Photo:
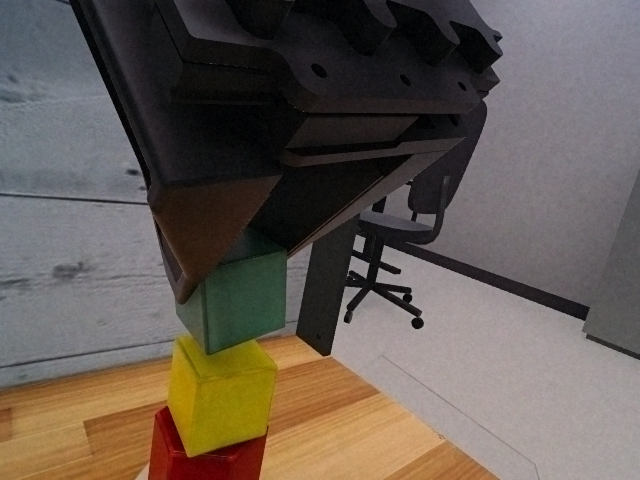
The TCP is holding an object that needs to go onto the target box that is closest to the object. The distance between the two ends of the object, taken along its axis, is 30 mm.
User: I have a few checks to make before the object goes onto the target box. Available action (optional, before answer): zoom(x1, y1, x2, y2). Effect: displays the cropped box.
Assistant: zoom(100, 190, 320, 410)
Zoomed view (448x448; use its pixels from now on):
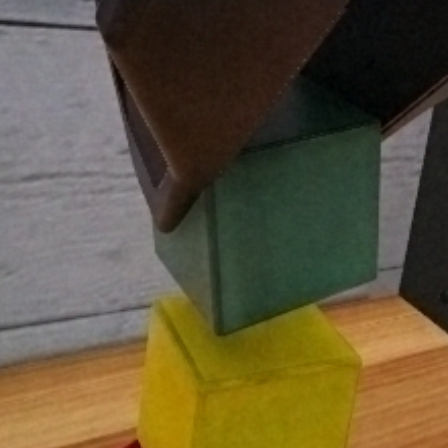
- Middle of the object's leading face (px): (265, 268)
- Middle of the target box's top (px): (257, 326)
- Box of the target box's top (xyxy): [153, 280, 366, 386]
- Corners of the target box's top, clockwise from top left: (153, 296), (299, 280), (366, 357), (200, 386)
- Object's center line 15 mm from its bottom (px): (262, 191)
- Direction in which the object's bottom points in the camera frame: [-0.05, 0.93, 0.36]
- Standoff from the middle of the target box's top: 11 mm
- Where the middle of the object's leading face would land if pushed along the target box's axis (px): (256, 326)
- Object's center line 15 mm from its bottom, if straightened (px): (277, 187)
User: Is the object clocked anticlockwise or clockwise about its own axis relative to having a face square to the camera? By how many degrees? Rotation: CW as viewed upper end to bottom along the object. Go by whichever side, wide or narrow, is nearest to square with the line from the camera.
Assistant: 24 deg anticlockwise
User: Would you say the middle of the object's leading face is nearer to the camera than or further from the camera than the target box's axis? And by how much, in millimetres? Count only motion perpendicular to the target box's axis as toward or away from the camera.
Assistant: 0 mm
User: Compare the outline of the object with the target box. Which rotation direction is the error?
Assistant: Counterclockwise
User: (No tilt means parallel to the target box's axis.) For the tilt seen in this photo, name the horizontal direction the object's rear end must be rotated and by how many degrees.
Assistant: Right, 9°
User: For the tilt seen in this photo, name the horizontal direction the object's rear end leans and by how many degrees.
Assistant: Left, 9°
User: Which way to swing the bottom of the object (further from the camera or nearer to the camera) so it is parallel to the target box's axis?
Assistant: Nearer
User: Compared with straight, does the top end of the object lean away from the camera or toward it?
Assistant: toward
